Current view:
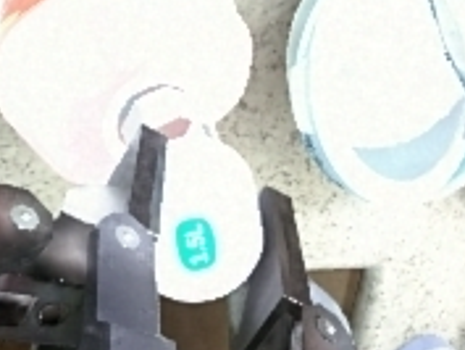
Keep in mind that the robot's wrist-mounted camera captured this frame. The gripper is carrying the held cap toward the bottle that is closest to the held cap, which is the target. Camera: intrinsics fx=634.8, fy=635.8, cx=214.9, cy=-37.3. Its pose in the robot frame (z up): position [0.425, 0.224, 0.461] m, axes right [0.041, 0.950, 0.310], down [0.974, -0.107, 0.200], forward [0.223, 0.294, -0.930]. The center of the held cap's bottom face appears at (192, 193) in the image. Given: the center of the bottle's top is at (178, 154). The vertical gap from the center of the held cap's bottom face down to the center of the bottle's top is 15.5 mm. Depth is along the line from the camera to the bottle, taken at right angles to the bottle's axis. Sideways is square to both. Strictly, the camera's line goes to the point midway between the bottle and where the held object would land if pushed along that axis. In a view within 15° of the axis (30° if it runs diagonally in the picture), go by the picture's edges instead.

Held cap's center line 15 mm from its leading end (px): (194, 228)
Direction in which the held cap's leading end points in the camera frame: [-0.07, -0.17, 0.98]
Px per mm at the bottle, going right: 3.7
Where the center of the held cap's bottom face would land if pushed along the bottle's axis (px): (176, 163)
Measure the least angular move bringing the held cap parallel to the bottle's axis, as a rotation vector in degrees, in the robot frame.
[-14, 3, 0]
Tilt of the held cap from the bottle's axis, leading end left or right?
Right
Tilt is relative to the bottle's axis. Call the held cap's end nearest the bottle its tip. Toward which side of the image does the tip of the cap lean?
Right
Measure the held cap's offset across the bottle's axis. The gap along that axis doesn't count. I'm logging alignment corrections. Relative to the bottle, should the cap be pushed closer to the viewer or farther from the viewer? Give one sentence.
It should be pushed closer to the viewer.
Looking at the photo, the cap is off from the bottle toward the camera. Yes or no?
No
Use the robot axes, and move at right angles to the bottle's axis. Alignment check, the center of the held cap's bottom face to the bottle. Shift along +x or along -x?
-x
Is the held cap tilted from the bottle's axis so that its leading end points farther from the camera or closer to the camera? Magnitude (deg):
8 degrees farther
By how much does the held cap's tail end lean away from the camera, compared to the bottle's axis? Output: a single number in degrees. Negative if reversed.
-8
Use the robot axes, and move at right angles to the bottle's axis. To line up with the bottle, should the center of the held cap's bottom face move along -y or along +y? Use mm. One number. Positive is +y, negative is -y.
0.8
